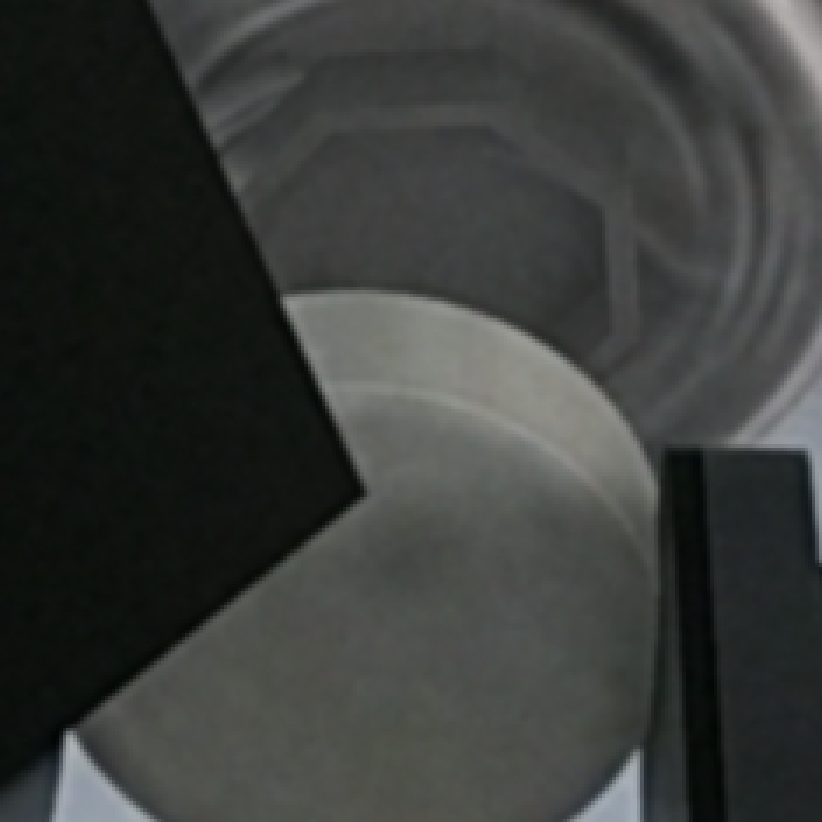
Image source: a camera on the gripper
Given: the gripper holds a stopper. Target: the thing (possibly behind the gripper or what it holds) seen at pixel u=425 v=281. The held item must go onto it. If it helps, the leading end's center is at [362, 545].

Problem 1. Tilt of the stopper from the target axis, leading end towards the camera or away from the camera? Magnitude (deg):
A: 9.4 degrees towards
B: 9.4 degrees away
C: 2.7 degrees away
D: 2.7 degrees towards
C
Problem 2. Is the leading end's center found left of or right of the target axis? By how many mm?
left, 2.5 mm
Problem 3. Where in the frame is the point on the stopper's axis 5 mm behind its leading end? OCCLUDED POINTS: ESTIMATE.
[356, 608]
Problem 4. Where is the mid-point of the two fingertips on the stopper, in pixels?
[353, 662]
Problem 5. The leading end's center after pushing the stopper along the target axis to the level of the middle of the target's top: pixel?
[381, 280]
